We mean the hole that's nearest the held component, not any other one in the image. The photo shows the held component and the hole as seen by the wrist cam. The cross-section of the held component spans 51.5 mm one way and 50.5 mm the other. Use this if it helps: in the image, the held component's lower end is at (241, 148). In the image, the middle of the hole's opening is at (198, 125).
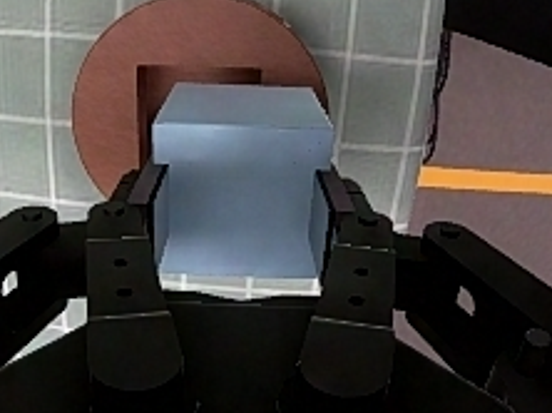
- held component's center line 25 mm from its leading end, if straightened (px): (241, 173)
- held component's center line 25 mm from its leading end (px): (240, 173)
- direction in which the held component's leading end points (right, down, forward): [0.01, -0.25, 0.97]
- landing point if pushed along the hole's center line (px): (241, 121)
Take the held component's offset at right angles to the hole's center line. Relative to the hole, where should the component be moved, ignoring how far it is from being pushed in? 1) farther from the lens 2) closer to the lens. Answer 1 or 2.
1
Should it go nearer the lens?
No
